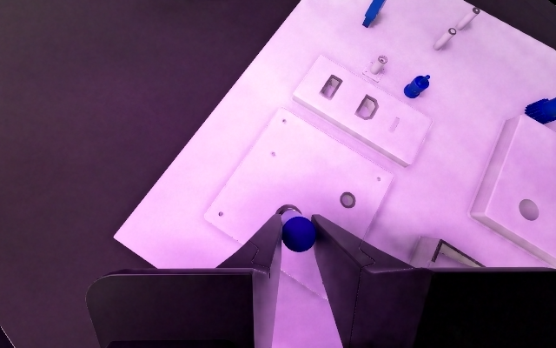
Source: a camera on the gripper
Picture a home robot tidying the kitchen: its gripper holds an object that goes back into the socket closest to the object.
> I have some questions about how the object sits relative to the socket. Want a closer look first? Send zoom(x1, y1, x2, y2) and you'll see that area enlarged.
zoom(240, 160, 340, 260)
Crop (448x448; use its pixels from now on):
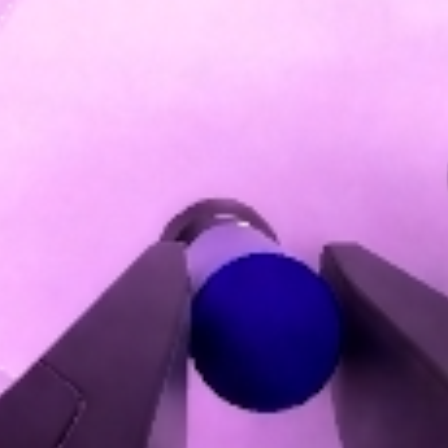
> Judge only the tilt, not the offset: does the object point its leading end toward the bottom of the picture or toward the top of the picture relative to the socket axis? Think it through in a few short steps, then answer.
Leading end at [232, 275]
30 mm back along its center line: [249, 304]
If it were straight, that would be at [263, 278]
The difference has a component of 25.7 px toward the bottom of the picture
At about 8.4 px/mm, that's 25.7 / 8.4 = 3.1 mm
Its tail end leans asin(3.1 / 30) = 6° that way, so its leading end points toward the top of the picture
So: up
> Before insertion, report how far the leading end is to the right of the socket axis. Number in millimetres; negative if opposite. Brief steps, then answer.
Leading end at [232, 275], socket at [218, 265]
Gap along the axis ≈ 13.1 mm
Pushed straight in, it lands at [222, 274]
Its miss has a component of 3.4 px right
Scale that way ≈ 5.91 px/mm
Offset = 3.4 / 5.91 = 0.6 mm
So: 0.6
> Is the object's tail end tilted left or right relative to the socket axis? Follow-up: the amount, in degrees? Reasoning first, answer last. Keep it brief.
Leading end at [232, 275]
30 mm back along its center line: [249, 304]
If it were straight, that would be at [263, 278]
The difference has a component of 14.0 px left
At about 8.09 px/mm, that's 14.0 / 8.09 = 1.7 mm
Its tail end leans asin(1.7 / 30) = 3° that way, so its leading end points right
So: left, 3°
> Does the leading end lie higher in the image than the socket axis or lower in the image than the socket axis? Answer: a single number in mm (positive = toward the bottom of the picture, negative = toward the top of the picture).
1.6
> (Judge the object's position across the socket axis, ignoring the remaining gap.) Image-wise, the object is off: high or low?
Low
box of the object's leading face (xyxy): [180, 223, 284, 328]
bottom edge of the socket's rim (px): [219, 318]
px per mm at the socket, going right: 5.9
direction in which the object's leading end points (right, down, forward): [-0.01, 0.11, 0.99]
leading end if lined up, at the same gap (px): [228, 265]
